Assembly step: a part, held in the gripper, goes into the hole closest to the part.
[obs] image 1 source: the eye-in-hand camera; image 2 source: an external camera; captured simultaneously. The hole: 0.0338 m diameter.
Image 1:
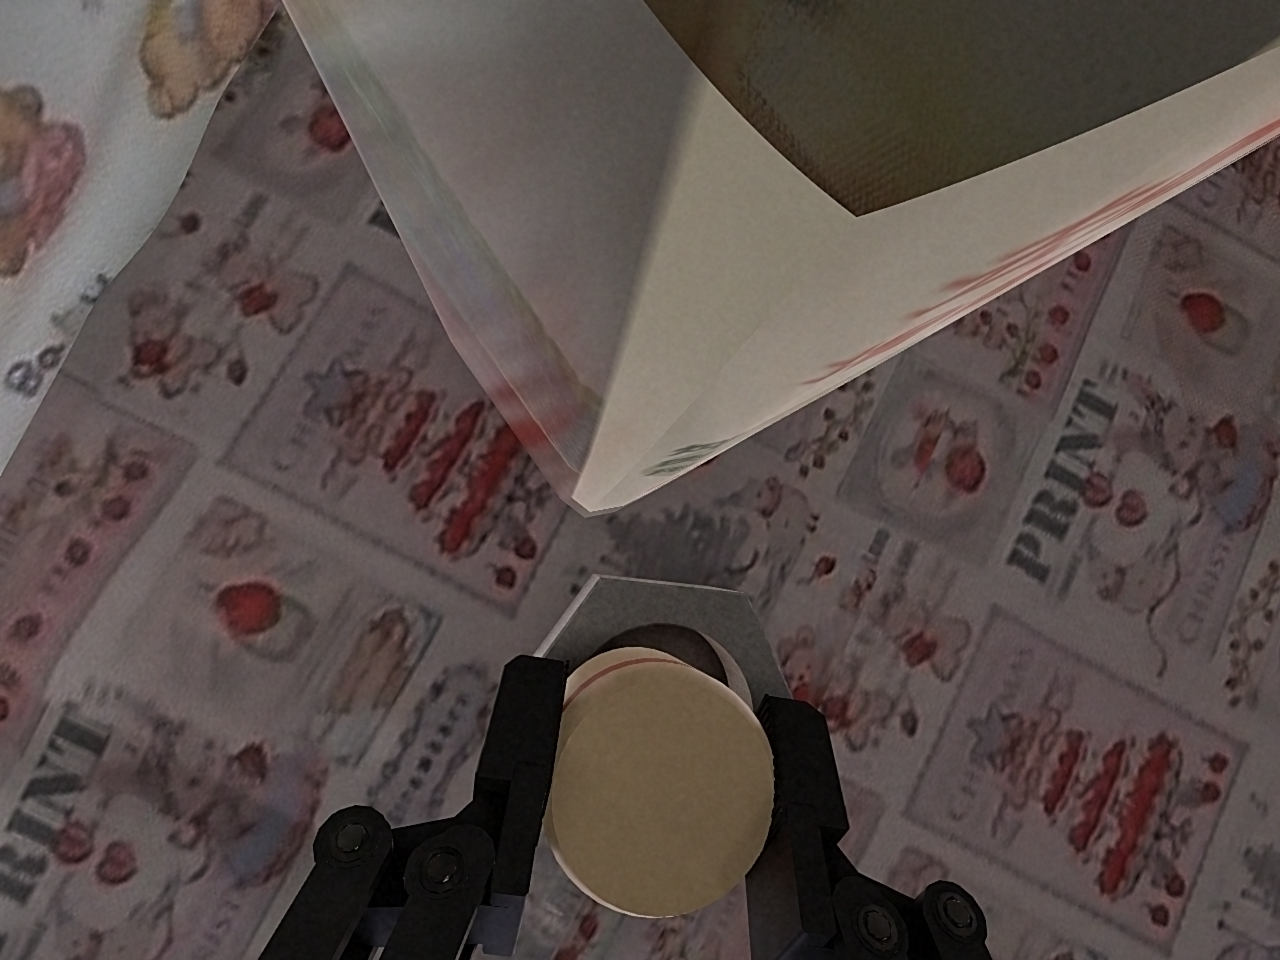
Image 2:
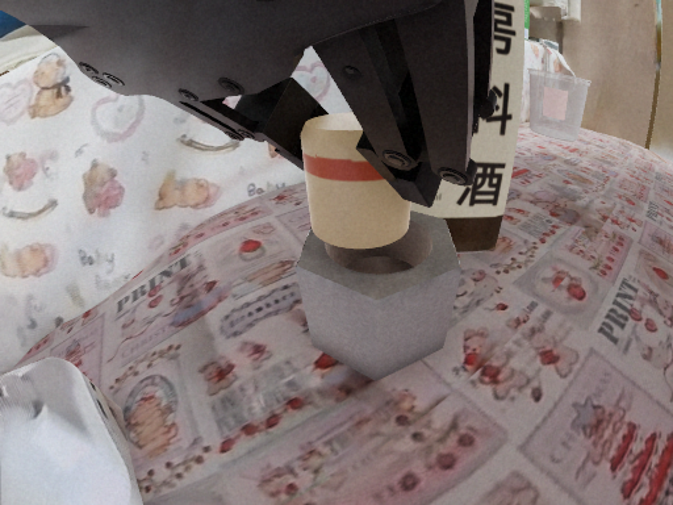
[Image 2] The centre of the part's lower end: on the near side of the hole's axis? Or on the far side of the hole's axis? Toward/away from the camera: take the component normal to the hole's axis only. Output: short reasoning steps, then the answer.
Image 2: leading end at (360,221), hole at (378,240)
Image 1: leading end at (633,737), hole at (661,719)
Let g be the gap along the axis, d the offset away from image 2's camera, and s the offset to the right in image 2
s ≈ -5.6 mm
In image 2 it looks 5.8 mm out along the axis: 0.84 g + 0.54 d + 0.02 s = 5.8
In image 1 it looks 0.1 mm out along the axis: 0.25 g - 0.97 d + 0.07 s = 0.1
Solving: g = 6.3 mm, d = 1.1 mm
=> Far side
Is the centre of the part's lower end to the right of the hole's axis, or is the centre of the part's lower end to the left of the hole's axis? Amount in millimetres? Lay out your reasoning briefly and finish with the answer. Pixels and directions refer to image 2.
Leading end at (360,221), hole at (378,240)
Gap along the axis ≈ 6.3 mm
Pushed straight in, it lands at (361,238)
Its miss has a component of 17.7 px left
Scale that way ≈ 3.17 px/mm
Offset = 17.7 / 3.17 = 5.6 mm
=> 5.6 mm left
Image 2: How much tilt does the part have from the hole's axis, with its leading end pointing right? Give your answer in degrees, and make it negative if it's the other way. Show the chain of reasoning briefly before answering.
Leading end at (360,221)
20 mm back along its center line: (358,158)
If it were straight, that would be at (356,158)
The difference has a component of 2.2 px right
At about 3.61 px/mm, that's 2.2 / 3.61 = 0.6 mm
Its tail end leans asin(0.6 / 20) = 2° that way, so its leading end points left
=> -2
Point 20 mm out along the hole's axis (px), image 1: (678,749)
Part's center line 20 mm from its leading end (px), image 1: (650,770)
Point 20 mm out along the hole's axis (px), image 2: (377,180)
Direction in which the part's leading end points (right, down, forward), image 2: [0.06, 0.82, 0.57]
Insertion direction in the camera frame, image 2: [0.09, 0.82, 0.57]
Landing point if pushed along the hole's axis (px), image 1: (630,728)
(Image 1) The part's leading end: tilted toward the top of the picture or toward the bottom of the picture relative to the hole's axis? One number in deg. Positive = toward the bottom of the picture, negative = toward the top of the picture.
1
